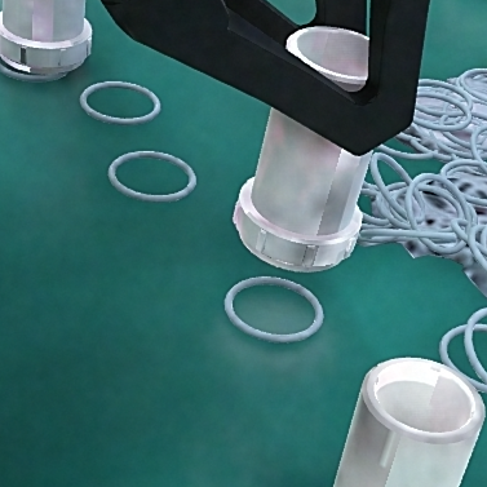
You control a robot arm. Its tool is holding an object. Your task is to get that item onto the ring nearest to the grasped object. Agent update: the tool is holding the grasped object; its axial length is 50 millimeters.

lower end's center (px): (292, 240)
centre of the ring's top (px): (274, 306)
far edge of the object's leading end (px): (298, 210)
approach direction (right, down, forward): [-0.14, 0.76, 0.63]
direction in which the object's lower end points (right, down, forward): [-0.19, 0.75, 0.64]
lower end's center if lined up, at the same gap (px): (282, 266)
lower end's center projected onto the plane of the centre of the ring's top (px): (283, 279)
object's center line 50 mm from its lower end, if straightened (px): (331, 51)

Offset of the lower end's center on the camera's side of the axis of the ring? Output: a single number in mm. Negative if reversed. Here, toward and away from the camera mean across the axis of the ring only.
-11.6

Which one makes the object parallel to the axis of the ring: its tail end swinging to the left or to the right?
left

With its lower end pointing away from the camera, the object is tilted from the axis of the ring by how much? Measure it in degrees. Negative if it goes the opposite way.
0
